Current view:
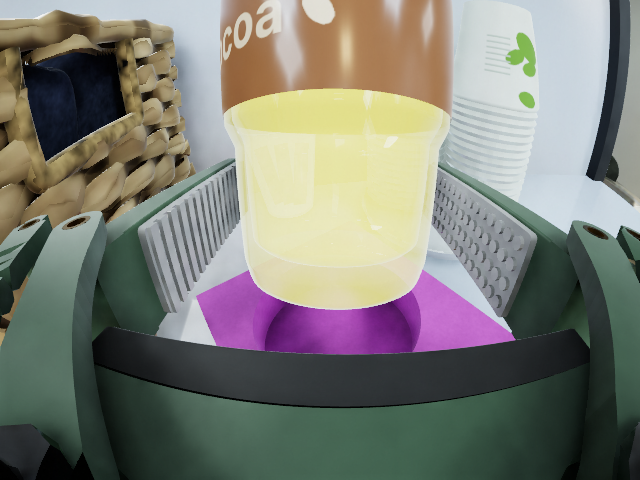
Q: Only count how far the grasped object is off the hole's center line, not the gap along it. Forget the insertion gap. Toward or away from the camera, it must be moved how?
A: Toward the camera
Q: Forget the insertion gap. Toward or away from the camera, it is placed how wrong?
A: Too far away from the camera
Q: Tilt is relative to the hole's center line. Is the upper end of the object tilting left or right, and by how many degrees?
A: Right, 5 degrees
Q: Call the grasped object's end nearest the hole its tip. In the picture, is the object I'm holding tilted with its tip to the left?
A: Yes
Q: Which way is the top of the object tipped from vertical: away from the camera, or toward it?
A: away
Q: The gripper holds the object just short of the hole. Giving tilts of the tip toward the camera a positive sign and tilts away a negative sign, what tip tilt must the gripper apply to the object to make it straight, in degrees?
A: -23°
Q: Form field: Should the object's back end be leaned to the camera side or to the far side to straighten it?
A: The back end should be leaned 23° to the camera side.
